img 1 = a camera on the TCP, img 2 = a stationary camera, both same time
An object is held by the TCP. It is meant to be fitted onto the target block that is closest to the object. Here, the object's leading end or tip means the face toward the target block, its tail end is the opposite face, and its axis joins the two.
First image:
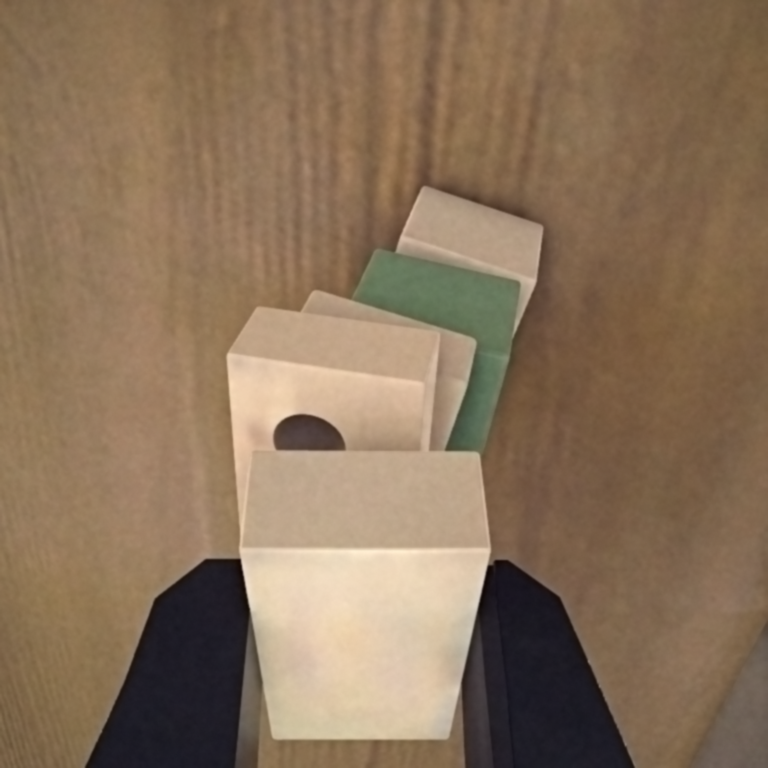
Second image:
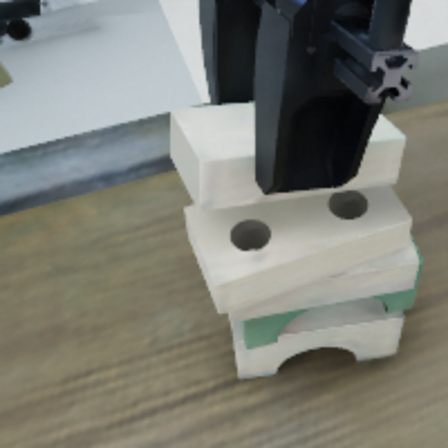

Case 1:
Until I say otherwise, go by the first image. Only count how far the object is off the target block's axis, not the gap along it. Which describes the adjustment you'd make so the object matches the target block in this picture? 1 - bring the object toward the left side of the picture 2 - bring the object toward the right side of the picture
1
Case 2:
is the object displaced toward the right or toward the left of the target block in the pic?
toward the right
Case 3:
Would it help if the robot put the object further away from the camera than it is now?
Yes
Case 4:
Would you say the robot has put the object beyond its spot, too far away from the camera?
No
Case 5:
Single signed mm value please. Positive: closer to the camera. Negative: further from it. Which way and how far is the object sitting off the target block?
2
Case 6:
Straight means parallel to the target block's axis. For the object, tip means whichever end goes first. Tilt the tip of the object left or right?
Right
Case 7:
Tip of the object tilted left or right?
Left
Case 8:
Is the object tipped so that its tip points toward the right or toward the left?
Its tip points toward the left.
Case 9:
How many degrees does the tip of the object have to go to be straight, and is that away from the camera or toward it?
9°, away from the camera
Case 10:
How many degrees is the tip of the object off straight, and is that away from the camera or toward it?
9°, toward the camera
